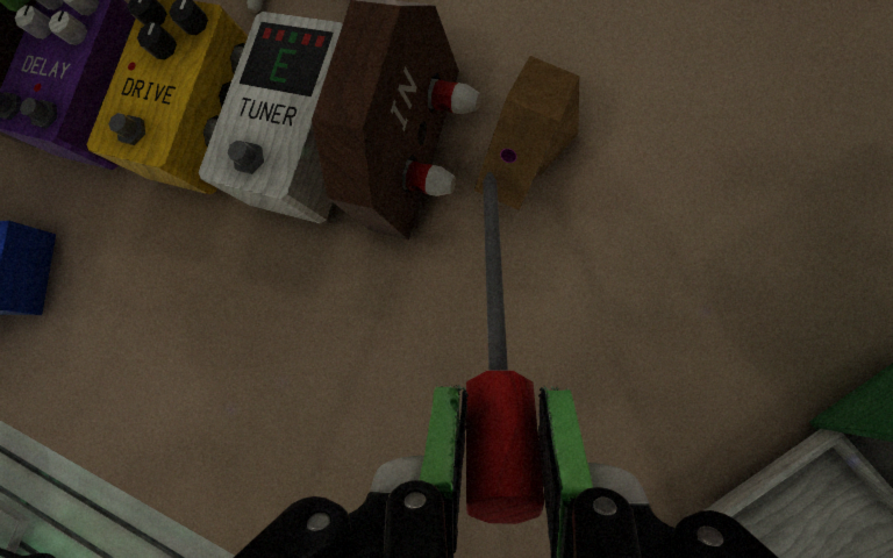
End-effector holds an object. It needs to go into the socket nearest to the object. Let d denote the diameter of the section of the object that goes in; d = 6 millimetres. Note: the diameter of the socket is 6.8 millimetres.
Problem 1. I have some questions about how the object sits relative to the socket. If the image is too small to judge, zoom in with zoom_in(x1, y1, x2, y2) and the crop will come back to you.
zoom_in(410, 120, 530, 240)
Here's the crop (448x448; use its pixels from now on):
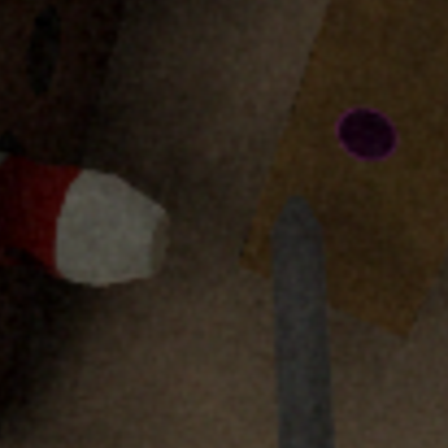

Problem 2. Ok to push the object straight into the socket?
No. Tilt the object's rear end 18° left and 8° farther from the camera, pivoting on its leading end. Move the object 4 mm right and 6 mm closer to the camera. Then slide it straight in.

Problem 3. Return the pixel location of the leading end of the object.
[295, 201]

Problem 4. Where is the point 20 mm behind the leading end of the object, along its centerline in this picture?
[300, 312]

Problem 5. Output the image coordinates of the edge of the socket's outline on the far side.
[356, 155]

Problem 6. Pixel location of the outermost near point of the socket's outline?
[377, 113]

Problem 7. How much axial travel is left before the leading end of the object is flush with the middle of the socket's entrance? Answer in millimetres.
9 mm

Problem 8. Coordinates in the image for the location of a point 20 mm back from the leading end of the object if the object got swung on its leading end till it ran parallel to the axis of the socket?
[239, 309]

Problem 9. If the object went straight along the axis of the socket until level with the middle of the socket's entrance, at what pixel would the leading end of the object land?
[318, 157]
